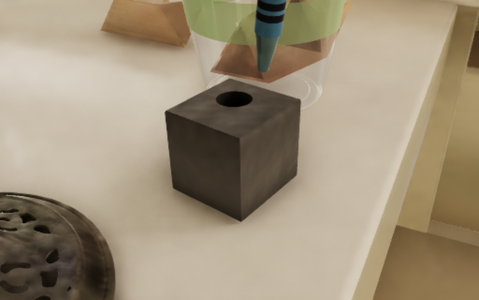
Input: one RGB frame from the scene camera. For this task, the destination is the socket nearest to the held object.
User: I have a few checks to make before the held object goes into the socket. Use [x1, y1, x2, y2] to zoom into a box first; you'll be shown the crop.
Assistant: [180, 0, 340, 160]
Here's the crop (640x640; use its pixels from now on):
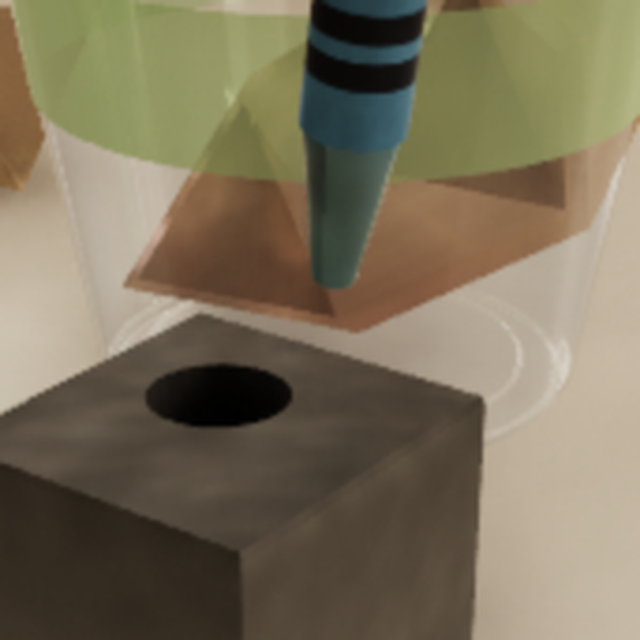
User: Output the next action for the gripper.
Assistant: Swing the held object's back end 6° left and 9° away from the camera, pivoting on its bottom. Shift the held object 8.7 mm left and 3.7 mm towards the camera. Then slide it straight in.
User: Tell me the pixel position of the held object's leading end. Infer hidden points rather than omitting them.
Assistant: (332, 281)
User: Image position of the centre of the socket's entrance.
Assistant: (218, 395)
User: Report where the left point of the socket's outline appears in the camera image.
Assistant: (144, 395)
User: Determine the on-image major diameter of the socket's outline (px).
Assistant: 148 px
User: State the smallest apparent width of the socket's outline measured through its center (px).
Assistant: 64 px
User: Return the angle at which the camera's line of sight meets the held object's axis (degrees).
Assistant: 59°
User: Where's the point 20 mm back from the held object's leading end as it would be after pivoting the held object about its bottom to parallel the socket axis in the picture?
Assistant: (335, 11)
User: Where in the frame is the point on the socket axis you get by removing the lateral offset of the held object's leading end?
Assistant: (216, 301)
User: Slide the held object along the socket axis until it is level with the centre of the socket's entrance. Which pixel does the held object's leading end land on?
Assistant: (332, 373)
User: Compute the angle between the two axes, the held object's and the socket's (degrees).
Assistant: 11°
